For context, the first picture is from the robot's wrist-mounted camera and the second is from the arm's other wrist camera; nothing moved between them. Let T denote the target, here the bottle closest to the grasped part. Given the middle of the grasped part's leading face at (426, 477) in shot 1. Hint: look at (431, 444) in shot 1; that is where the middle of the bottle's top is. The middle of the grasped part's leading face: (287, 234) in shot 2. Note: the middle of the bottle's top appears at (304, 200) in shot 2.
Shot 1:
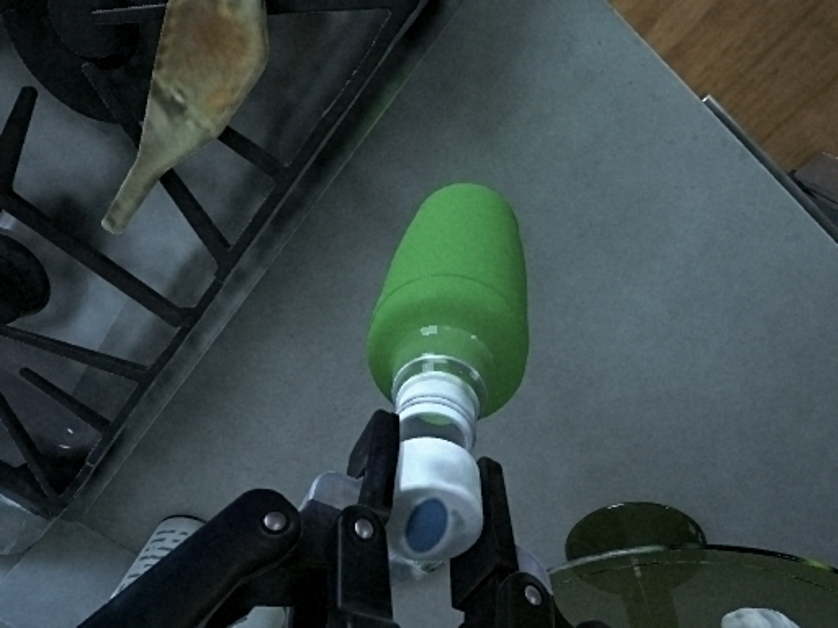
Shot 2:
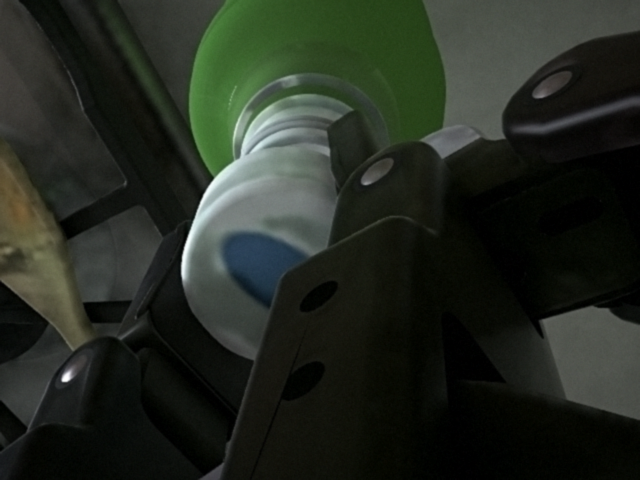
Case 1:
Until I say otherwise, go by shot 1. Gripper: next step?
Tilt the grasped part's back end 6 degrees to the left, pivoting on its leading end. Shift the grasped part 0.0024 m further from the camera. Then push it straight on.

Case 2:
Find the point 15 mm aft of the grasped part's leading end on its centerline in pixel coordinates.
(426, 520)

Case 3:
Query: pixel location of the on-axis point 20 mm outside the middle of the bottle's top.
(424, 492)

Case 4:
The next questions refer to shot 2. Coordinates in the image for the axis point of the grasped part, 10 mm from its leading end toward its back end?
(285, 259)

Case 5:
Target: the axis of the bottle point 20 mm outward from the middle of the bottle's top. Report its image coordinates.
(298, 252)

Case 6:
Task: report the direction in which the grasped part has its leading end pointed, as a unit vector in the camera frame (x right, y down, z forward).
[-0.01, -0.39, 0.92]

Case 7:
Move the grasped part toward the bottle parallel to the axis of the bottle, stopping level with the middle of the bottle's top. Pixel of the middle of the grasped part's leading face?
(293, 193)

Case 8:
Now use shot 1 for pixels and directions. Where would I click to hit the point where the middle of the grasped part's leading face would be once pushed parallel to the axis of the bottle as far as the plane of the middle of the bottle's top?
(432, 438)
